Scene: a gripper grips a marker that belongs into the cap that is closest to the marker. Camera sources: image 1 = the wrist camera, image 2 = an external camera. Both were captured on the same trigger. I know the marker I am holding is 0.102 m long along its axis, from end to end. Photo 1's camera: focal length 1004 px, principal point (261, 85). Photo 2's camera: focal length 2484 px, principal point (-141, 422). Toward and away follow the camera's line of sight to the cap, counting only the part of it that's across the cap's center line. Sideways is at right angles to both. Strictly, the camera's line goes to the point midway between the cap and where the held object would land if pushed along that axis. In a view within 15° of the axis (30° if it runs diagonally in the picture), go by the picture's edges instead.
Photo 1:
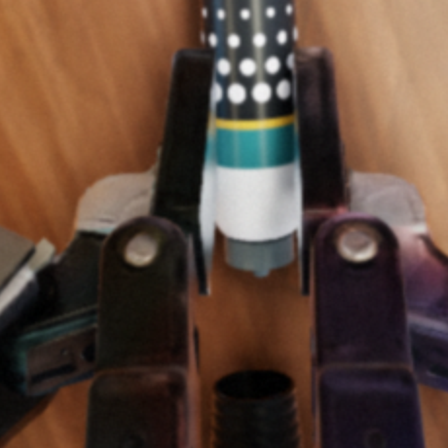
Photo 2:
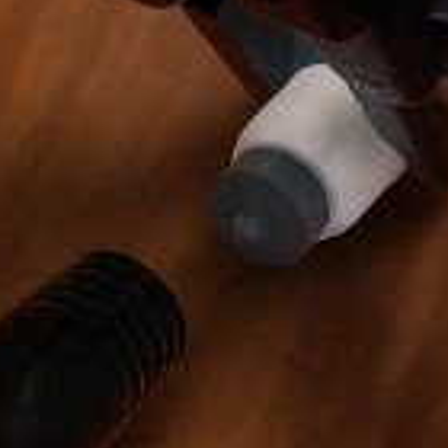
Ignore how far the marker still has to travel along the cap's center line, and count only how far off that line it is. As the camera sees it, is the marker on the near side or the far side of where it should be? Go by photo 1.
the far side
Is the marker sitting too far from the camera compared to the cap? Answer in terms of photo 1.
Yes
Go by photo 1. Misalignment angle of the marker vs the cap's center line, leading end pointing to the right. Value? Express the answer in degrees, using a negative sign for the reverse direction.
0
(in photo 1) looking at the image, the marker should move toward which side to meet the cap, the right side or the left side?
the left side
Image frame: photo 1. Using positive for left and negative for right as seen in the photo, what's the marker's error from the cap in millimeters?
-2.4 mm
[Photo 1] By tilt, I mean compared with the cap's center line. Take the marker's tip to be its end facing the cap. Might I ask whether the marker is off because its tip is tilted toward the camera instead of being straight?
No
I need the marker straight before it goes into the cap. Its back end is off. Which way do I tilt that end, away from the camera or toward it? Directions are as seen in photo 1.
Away from the camera.
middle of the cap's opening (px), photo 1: (253, 384)
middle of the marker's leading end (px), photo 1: (261, 276)
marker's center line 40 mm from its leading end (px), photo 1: (250, 62)
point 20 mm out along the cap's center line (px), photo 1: (247, 278)
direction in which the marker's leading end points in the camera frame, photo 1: [0.05, 0.98, 0.19]
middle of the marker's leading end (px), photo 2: (240, 237)
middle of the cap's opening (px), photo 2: (124, 313)
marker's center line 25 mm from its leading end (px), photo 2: (353, 118)
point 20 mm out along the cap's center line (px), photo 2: (222, 223)
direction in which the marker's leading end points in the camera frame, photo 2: [-0.61, 0.60, -0.53]
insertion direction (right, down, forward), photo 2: [-0.60, 0.53, -0.60]
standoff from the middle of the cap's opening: 20.0 mm
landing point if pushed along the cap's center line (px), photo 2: (143, 328)
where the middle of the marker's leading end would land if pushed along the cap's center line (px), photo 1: (266, 381)
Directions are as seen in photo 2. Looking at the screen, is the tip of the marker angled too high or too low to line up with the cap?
Too low
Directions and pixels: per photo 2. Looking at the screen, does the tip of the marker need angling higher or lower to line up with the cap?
Higher
